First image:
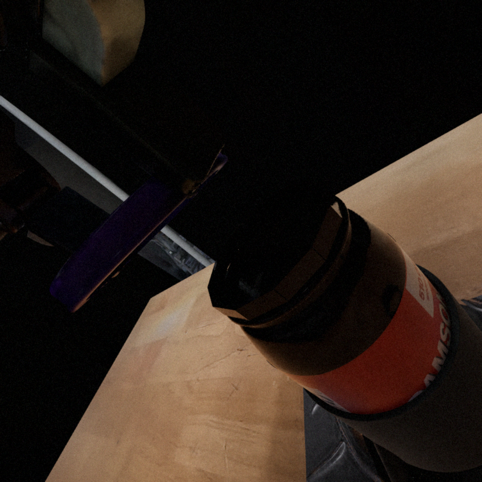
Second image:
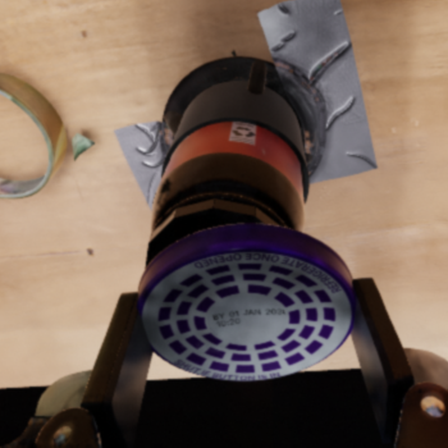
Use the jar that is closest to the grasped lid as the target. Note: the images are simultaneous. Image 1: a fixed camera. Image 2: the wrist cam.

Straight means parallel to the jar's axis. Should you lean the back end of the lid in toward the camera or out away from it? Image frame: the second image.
toward
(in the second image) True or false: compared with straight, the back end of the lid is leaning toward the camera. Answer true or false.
false
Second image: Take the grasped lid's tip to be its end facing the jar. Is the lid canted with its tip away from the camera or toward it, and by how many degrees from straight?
Tip toward the camera, 8°
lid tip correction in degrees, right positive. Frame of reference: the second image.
5
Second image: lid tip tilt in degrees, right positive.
-5
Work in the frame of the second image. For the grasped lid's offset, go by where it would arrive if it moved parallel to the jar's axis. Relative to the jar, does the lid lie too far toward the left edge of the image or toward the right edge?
It lies too far toward the right edge.
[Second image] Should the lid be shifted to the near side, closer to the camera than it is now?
No
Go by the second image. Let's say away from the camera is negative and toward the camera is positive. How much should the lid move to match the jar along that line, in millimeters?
-18 mm
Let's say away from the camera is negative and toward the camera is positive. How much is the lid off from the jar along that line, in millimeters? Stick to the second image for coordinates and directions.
+18 mm
